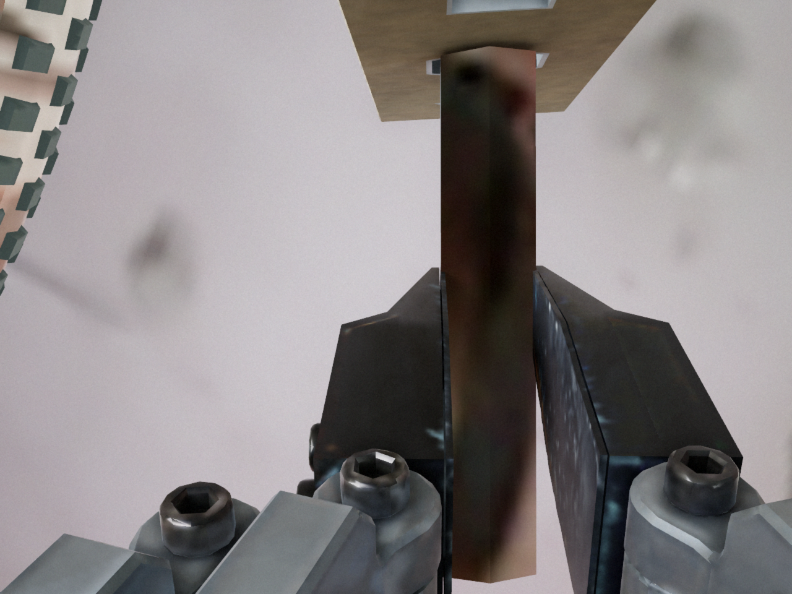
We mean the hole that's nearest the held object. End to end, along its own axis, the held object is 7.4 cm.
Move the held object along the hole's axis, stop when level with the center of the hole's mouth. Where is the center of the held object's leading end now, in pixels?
(486, 54)
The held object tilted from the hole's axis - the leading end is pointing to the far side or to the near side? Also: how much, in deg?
Far side, 2°
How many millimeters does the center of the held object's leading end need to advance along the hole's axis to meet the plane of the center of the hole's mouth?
1 mm
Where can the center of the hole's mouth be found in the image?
(485, 64)
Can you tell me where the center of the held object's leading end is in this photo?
(486, 59)
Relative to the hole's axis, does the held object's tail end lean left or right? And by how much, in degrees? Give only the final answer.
Left, 1°
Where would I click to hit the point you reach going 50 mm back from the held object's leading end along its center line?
(498, 403)
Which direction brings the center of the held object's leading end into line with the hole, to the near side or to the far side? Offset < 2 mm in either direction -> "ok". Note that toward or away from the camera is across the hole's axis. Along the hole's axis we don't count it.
Far side
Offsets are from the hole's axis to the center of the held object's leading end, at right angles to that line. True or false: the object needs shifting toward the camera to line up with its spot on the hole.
False
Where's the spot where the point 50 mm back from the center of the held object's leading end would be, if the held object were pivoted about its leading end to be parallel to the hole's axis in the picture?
(502, 401)
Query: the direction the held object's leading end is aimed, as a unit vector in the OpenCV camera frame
[-0.04, -1.00, 0.01]
